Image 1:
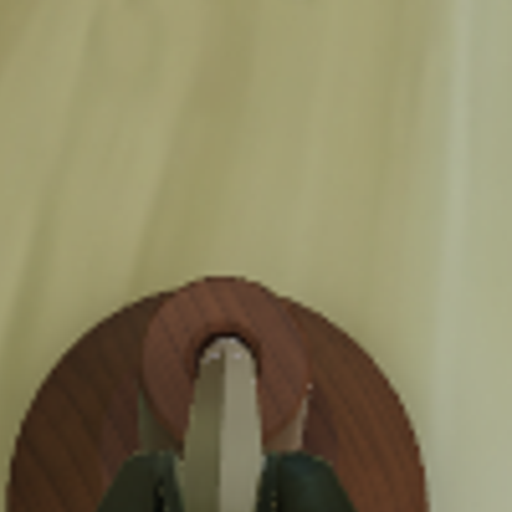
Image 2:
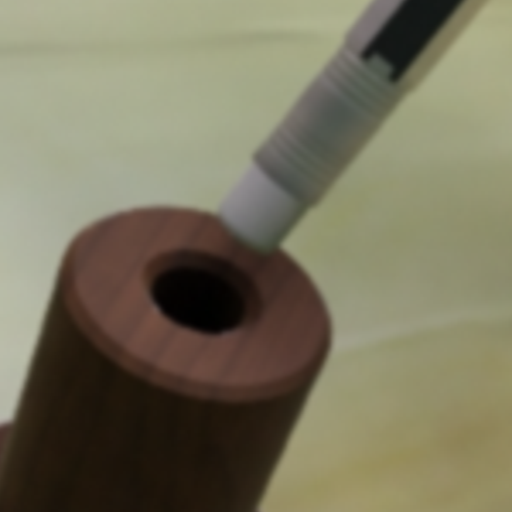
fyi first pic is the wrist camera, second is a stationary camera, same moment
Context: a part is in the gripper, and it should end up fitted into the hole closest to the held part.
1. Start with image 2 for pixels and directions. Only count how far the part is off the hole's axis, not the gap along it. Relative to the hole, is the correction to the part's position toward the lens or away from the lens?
Toward the lens
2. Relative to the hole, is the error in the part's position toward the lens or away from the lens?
Away from the lens
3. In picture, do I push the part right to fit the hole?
No
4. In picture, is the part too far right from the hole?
Yes
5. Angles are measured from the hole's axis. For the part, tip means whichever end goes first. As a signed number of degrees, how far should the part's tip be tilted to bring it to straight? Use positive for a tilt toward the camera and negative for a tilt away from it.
-22.5°
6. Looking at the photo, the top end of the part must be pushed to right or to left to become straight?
left
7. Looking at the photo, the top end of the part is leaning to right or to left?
right
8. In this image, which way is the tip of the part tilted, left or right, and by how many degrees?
Left, 17.2 degrees
